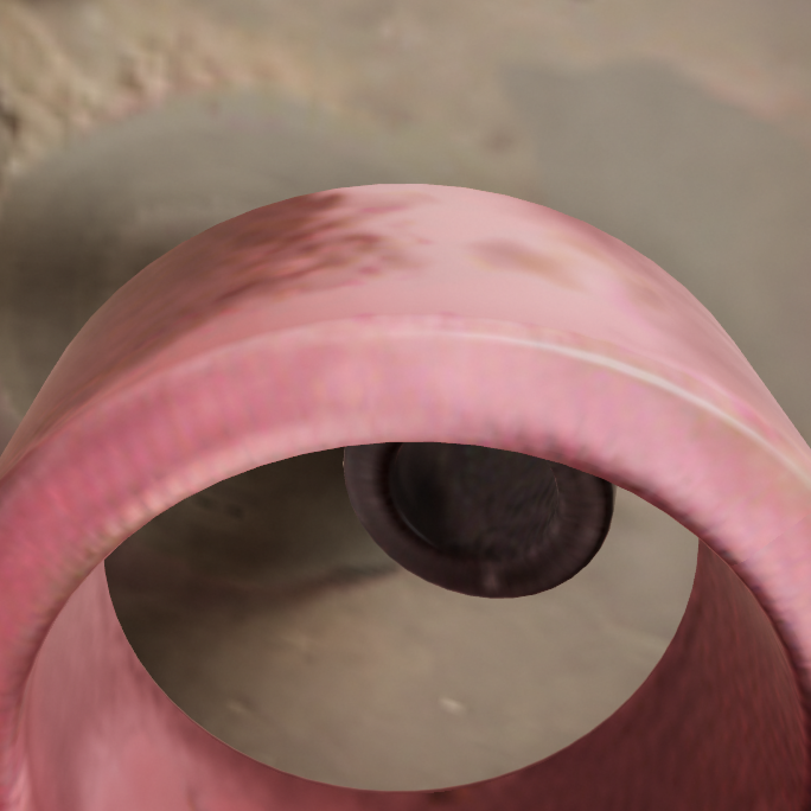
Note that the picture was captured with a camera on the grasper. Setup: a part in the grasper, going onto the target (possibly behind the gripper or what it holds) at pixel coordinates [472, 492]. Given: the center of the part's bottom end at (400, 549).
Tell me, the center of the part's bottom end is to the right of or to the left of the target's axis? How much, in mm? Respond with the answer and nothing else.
left, 4.6 mm

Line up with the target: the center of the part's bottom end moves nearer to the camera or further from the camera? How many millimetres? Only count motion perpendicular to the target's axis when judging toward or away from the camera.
further, 1.2 mm

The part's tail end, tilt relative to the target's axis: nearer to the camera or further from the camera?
nearer

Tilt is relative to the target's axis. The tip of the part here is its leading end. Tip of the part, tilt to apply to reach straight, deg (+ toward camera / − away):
10°

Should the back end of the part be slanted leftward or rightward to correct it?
It should be slanted leftward.
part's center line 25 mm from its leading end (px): (408, 758)
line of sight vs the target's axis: 39°
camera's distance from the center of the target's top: 12.0 cm
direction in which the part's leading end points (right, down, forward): [0.00, -0.30, 0.95]
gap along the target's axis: 12.6 mm
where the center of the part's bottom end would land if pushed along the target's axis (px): (431, 466)
